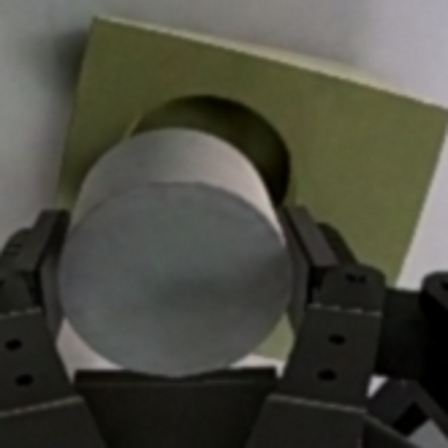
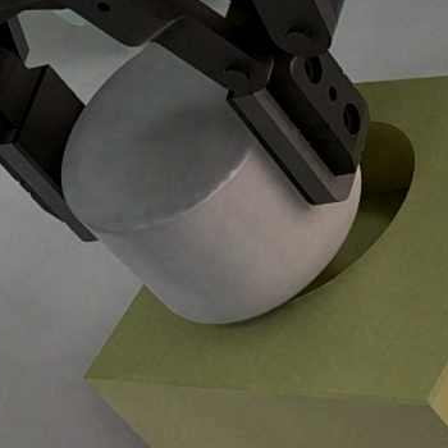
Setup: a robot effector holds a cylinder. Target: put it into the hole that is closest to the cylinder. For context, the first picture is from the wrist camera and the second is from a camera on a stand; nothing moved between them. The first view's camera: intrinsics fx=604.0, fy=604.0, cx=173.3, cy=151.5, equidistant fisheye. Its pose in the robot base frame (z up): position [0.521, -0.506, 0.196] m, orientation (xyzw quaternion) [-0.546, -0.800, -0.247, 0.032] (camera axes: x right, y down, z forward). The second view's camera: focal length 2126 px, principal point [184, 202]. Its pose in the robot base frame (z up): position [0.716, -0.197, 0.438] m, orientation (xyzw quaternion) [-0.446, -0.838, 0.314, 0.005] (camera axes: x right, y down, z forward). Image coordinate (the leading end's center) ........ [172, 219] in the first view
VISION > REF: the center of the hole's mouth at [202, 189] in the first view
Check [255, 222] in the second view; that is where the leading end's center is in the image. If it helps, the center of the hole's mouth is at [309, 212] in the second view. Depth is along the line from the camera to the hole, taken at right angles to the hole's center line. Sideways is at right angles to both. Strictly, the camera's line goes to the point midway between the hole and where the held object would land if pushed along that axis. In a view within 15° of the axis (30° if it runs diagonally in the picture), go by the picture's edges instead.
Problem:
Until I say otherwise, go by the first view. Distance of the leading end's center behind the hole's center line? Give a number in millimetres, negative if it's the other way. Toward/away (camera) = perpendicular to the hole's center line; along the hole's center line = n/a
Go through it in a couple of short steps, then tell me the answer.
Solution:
The first view: leading end at [172, 219], hole at [202, 189]
The second view: leading end at [255, 222], hole at [309, 212]
Let g be the gap along the axis, d the offset away from the first view's camera, and s the offset to the right in the first view
s ≈ -5.8 mm
In the first view it looks 9.8 mm out along the axis: 0.26 g + 0.96 d + 0.06 s = 9.8
In the second view it looks 5.9 mm out along the axis: 0.86 g - 0.27 d - 0.44 s = 5.9
Solving: g = 6.6 mm, d = 8.8 mm
=> 8.8

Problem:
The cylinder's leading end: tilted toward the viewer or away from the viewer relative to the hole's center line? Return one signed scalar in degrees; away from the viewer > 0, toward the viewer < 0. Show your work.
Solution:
If it were straight, the cylinder would be seen about 19° from end-on
It's seen about 26° from end-on
Its tail end leans 26 - 19 = 7° away from the viewer, so its leading end points toward the viewer
=> -7

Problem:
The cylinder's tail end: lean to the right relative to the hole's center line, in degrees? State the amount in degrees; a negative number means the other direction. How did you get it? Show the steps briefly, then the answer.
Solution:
Leading end at [172, 219]
30 mm back along its center line: [174, 274]
If it were straight, that would be at [159, 257]
The difference has a component of 18.6 px to the right
At about 4.26 px/mm, that's 18.6 / 4.26 = 4.4 mm
Its tail end leans asin(4.4 / 30) = 8° that way, so its leading end points to the left
=> 8
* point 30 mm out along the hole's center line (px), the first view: [195, 221]
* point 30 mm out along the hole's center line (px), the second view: [232, 120]
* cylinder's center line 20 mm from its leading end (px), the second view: [208, 170]
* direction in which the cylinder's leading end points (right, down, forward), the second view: [0.53, 0.56, 0.63]
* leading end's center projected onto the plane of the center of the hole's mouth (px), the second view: [272, 242]
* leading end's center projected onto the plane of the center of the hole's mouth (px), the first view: [175, 212]
